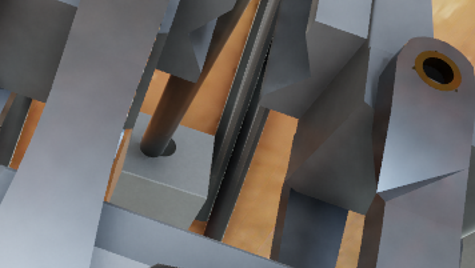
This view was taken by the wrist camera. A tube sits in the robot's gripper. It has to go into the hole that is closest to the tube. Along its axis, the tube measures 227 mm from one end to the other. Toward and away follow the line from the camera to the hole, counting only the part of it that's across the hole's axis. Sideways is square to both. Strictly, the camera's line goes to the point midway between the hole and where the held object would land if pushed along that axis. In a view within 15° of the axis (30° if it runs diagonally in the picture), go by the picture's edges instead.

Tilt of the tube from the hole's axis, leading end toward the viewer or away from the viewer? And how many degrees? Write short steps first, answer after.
Leading end at (151, 147)
50 mm back along its center line: (174, 102)
If it were straight, that would be at (187, 66)
The difference has a component of 30.7 px toward the viewer
At about 1.65 px/mm, that's 30.7 / 1.65 = 18.6 mm
Its tail end leans asin(18.6 / 50) = 22° that way, so its leading end points away from the viewer
Answer: away, 22°
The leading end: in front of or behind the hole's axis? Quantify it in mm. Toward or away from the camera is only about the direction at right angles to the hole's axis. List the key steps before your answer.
Leading end at (151, 147), hole at (158, 143)
Gap along the axis ≈ 4.4 mm
Pushed straight in, it lands at (149, 153)
Its miss has a component of 12.8 px toward the viewer
Scale that way ≈ 1.52 px/mm
Offset = 12.8 / 1.52 = 8.4 mm
Answer: in front, 8.4 mm
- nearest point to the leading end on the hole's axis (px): (161, 137)
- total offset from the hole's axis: 8.8 mm
